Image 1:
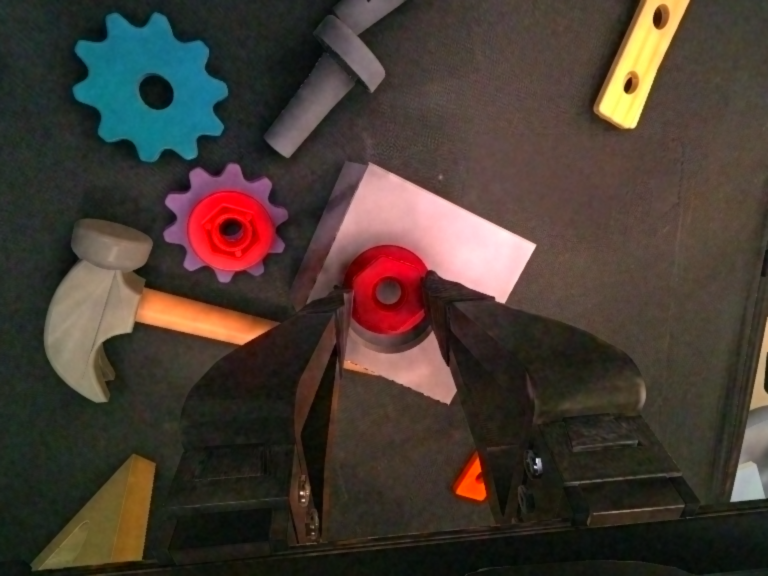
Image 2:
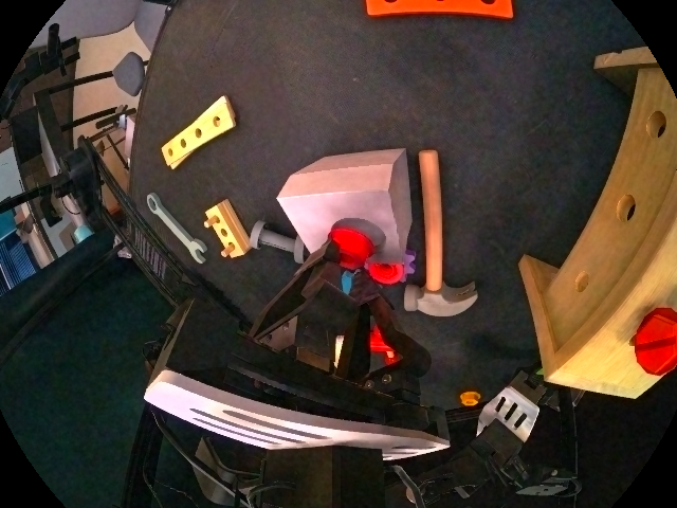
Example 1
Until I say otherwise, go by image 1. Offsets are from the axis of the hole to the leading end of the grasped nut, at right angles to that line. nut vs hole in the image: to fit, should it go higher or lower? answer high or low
low
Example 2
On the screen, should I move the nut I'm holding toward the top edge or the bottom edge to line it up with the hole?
bottom
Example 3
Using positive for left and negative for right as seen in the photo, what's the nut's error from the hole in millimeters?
+1.2 mm
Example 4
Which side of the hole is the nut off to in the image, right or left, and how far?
Left, 1.2 mm
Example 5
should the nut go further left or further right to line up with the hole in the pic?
further right
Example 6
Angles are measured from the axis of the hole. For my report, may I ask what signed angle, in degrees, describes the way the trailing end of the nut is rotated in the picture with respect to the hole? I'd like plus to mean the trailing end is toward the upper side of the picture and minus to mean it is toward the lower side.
+6°
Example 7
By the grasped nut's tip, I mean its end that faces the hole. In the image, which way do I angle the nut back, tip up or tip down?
Tip up
